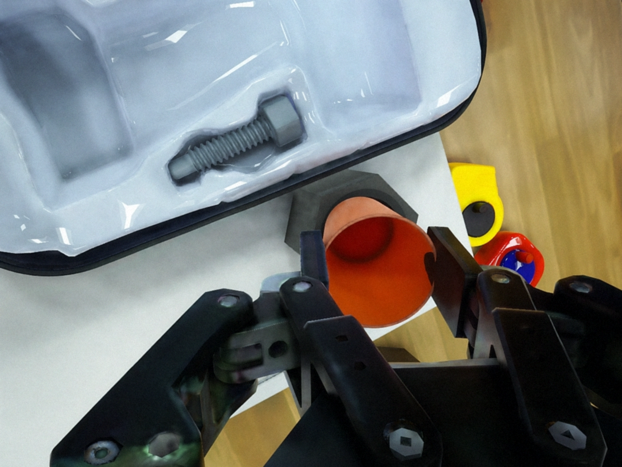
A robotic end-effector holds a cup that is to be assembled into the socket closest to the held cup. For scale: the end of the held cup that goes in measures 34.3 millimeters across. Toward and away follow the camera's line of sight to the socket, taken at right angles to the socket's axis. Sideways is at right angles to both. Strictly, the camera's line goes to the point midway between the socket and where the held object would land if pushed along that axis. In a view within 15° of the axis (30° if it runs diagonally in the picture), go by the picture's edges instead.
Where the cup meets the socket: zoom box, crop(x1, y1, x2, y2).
crop(220, 100, 490, 370)
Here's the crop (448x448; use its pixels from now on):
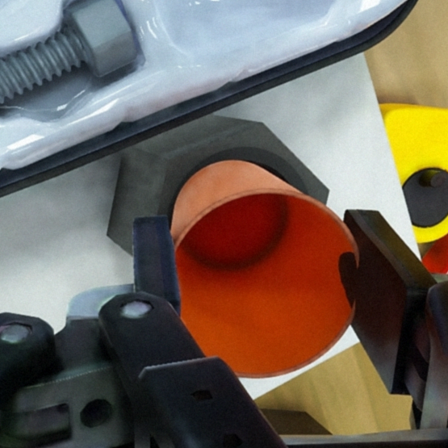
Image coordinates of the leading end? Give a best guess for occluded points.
(229, 215)
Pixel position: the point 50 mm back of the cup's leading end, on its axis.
(263, 283)
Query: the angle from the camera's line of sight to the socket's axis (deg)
27°
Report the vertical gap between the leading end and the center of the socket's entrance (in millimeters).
6.8 mm
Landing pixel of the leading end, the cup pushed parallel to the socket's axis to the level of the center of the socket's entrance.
(219, 210)
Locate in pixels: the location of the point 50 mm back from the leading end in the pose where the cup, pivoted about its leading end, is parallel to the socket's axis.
(326, 257)
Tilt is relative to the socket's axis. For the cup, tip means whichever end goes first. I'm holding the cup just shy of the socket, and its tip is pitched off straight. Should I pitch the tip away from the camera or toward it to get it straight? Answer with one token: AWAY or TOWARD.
TOWARD
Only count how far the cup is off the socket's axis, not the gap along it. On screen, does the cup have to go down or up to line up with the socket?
Down
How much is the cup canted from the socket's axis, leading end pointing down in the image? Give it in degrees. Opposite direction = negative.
-12
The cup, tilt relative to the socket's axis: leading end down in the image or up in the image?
Up
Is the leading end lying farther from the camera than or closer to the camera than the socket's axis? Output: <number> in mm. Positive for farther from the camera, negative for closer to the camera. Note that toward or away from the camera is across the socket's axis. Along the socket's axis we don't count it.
-7.7
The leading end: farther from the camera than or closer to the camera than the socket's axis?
Closer
